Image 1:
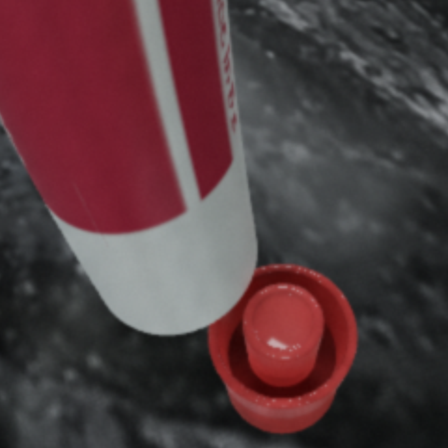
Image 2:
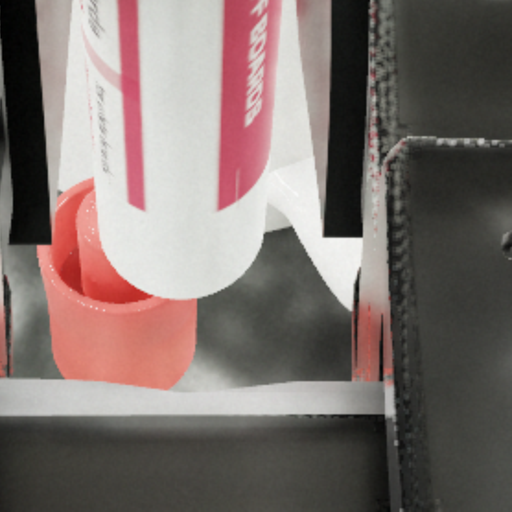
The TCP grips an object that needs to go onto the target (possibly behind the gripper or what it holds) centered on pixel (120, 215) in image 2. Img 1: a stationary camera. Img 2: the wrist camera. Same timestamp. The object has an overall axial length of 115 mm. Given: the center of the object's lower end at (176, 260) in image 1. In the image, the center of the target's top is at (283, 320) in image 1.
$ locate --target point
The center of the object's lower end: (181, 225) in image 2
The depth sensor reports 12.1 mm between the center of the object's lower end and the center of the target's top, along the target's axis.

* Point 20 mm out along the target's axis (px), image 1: (286, 247)
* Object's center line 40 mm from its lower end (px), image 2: (181, 21)
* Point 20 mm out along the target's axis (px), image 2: (117, 106)
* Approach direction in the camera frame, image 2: [-0.04, 0.64, 0.76]
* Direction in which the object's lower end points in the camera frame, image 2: [-0.04, 0.54, 0.84]
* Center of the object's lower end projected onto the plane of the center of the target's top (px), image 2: (181, 288)
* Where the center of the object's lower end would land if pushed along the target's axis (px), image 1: (189, 302)
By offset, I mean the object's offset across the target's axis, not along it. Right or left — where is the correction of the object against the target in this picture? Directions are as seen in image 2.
Left
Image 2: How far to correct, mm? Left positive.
6 mm
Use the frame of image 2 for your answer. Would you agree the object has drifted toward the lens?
Yes
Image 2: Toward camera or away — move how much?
9 mm away from the camera.
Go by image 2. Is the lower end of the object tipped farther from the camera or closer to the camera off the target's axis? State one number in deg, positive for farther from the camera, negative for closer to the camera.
7
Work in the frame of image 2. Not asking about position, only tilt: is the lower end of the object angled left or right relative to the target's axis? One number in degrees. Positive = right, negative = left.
1
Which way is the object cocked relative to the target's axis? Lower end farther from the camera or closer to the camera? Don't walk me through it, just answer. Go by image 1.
Closer
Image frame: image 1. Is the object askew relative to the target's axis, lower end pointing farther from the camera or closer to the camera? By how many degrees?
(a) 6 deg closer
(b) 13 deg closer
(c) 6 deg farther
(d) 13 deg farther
a
